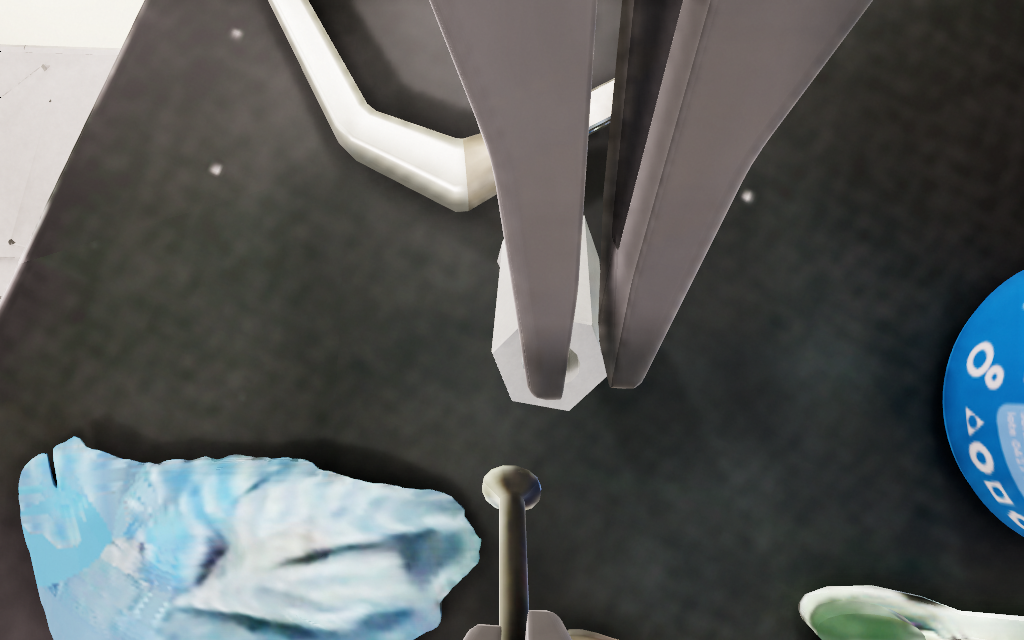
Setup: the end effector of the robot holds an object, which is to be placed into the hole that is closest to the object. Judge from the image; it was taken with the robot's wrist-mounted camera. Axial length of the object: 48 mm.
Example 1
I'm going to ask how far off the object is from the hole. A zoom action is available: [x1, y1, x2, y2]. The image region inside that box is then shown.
[310, 160, 790, 640]
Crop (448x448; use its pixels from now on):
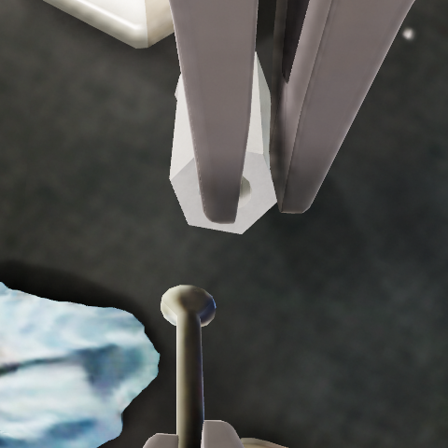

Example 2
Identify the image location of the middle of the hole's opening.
(224, 190)

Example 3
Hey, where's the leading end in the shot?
(188, 303)

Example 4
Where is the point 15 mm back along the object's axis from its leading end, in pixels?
(185, 372)

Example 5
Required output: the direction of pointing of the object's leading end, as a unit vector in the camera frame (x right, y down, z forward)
[0.02, -0.47, 0.88]

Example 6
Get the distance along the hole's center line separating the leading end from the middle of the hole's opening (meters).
0.028

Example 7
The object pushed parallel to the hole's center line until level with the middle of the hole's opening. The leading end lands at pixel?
(193, 201)

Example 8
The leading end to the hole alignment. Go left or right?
Right

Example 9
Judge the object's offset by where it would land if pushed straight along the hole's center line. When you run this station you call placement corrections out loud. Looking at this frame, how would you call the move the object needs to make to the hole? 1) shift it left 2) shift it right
2

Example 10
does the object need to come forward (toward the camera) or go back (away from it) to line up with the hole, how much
forward, 2 mm

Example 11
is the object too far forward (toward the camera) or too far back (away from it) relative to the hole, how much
too far back, 2 mm

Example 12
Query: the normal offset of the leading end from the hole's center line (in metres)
0.006

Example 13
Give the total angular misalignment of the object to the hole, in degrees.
1
